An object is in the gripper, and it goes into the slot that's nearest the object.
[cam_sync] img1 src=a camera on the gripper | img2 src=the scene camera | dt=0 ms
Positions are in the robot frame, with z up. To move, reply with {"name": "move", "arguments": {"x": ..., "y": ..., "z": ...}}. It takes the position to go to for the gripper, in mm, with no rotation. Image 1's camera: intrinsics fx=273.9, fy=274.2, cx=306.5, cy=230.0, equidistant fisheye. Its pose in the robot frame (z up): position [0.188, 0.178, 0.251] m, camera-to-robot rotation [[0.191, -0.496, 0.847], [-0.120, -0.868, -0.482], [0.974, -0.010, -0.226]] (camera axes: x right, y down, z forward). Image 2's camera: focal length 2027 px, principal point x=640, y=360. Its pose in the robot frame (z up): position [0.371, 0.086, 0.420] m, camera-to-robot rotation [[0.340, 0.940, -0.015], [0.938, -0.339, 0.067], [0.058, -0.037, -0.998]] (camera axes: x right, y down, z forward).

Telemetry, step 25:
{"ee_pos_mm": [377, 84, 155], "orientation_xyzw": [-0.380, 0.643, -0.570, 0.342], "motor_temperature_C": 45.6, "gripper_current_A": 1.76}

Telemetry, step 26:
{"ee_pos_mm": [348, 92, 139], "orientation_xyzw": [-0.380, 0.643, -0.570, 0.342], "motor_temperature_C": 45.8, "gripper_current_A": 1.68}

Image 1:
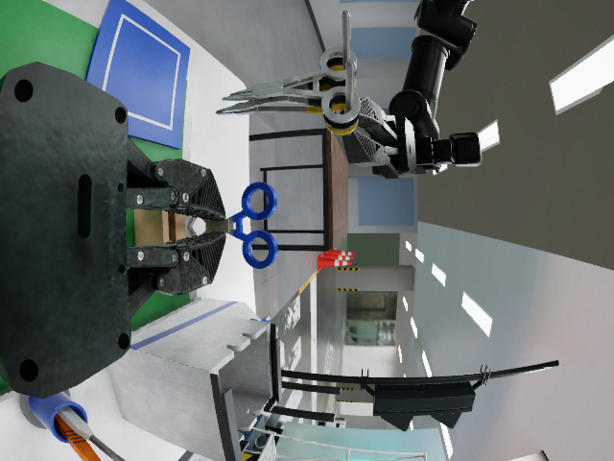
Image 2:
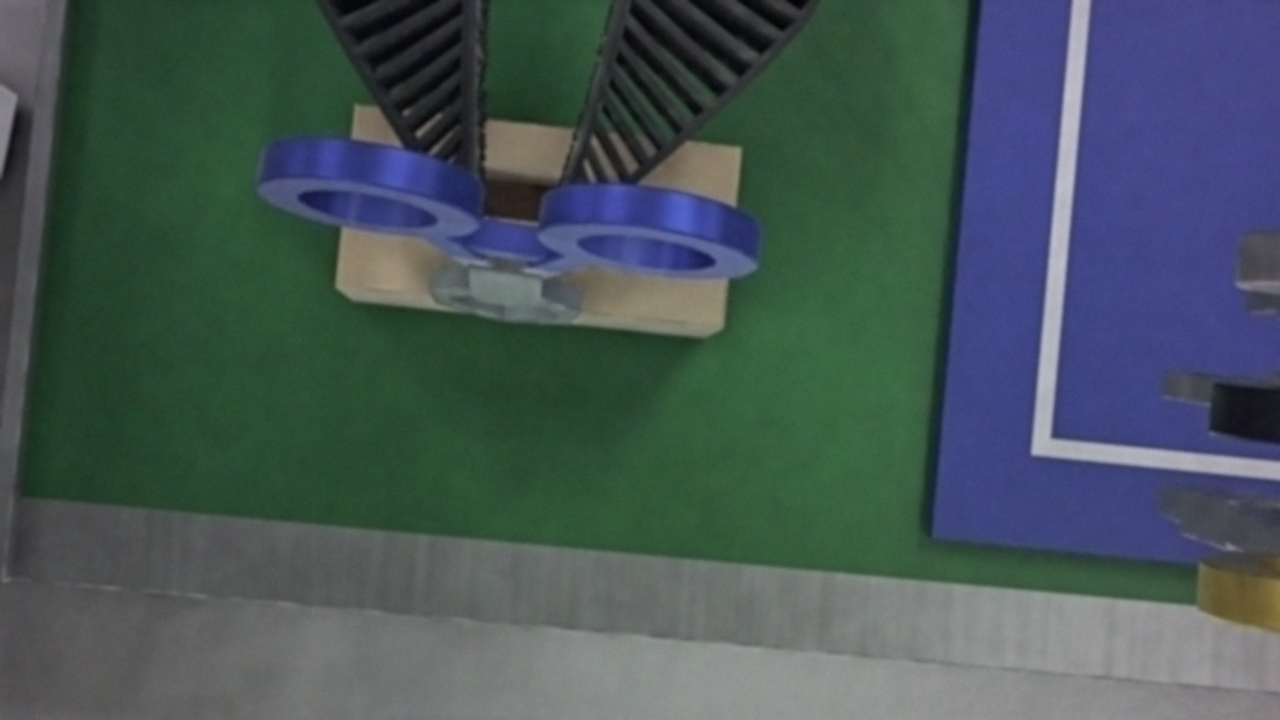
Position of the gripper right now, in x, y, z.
[348, 92, 139]
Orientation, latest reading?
[-0.380, 0.643, -0.570, 0.342]
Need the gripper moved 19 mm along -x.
{"name": "move", "arguments": {"x": 329, "y": 92, "z": 139}}
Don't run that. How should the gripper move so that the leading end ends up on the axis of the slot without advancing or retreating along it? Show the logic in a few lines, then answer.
Now at [348, 92, 139]
Move by [-15, 11, 0]
x: 348 - 15 = 333
y: 92 + 11 = 103
z: 139 + 0 = 139
So: {"name": "move", "arguments": {"x": 333, "y": 103, "z": 139}}
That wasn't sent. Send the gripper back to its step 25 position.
{"name": "move", "arguments": {"x": 377, "y": 84, "z": 155}}
